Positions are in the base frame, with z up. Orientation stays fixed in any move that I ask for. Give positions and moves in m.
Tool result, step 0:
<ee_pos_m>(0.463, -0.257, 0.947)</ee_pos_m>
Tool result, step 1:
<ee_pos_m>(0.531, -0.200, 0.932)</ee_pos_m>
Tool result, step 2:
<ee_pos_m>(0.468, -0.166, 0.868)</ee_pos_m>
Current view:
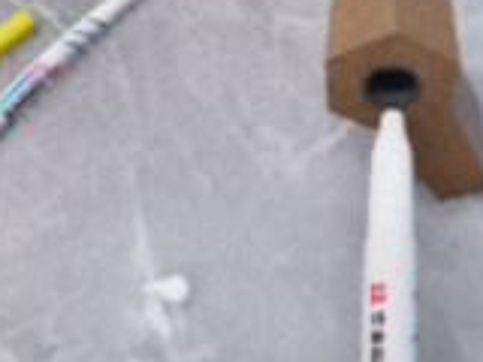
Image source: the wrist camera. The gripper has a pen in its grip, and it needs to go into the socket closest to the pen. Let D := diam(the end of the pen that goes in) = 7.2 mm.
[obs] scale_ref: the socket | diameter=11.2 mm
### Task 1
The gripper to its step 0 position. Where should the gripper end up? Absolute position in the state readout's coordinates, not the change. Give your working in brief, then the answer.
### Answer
Now at (0.468, -0.166, 0.868)
Move by (-0.005, -0.091, 0.079)
x: 0.468 - 0.005 = 0.463
y: -0.166 - 0.091 = -0.257
z: 0.868 + 0.079 = 0.947
Answer: (0.463, -0.257, 0.947)
